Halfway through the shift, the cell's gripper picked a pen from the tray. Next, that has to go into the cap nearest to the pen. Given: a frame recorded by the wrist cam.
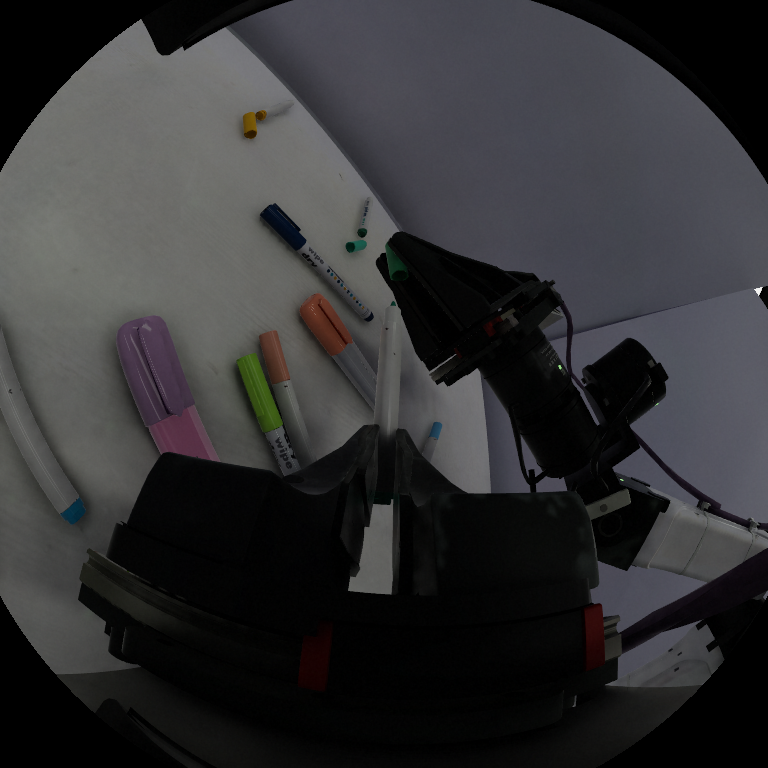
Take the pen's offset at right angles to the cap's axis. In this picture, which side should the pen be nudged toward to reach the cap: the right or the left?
It should be nudged toward the right.
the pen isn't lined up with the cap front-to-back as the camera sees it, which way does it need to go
back, away from the camera
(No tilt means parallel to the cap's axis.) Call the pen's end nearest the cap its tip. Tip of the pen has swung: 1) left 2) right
2
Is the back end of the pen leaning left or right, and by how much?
Left, 10°
